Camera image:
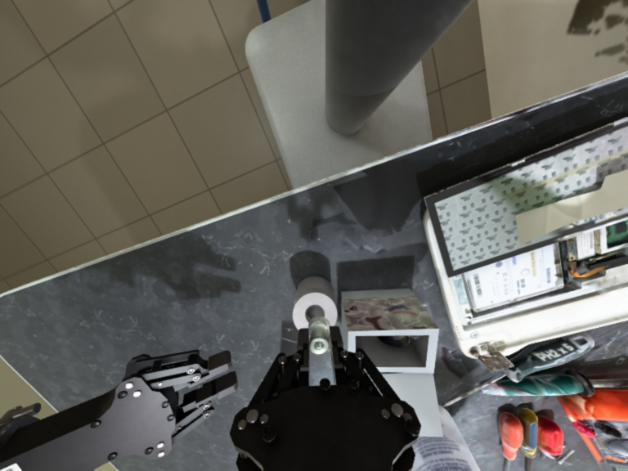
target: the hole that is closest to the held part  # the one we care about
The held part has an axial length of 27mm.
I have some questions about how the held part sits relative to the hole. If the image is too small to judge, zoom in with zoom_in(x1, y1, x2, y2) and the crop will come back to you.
zoom_in(280, 290, 380, 390)
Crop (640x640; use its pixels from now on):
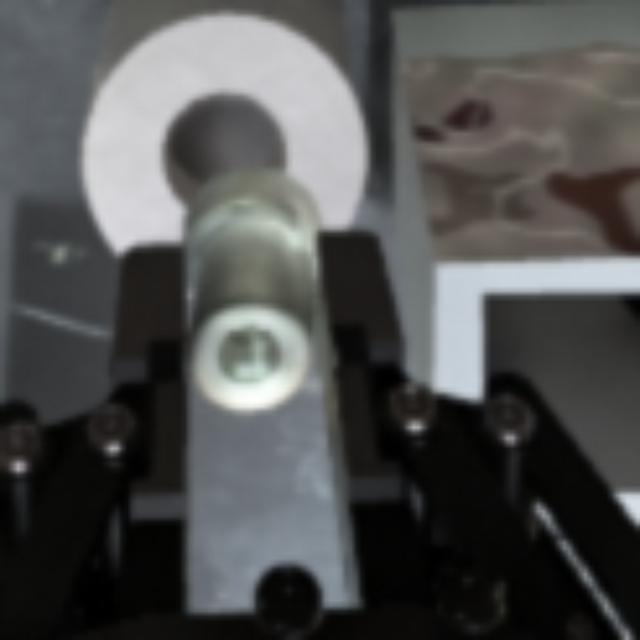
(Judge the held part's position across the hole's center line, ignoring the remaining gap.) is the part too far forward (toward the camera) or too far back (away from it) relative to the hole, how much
too far forward, 3 mm
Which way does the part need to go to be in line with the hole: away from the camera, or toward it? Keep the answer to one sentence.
It needs to go away from the camera.
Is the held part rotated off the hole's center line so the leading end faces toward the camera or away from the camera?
Toward
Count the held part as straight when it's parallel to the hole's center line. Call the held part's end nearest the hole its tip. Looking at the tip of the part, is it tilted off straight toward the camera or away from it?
Toward
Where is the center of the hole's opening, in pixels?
[225, 157]
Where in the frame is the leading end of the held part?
[253, 228]
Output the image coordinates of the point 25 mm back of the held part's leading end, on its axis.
[266, 358]
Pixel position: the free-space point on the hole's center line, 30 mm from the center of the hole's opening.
[235, 233]
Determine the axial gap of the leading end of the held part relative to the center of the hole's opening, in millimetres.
36 mm
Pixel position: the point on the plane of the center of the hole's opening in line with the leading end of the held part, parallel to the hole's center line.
[238, 138]
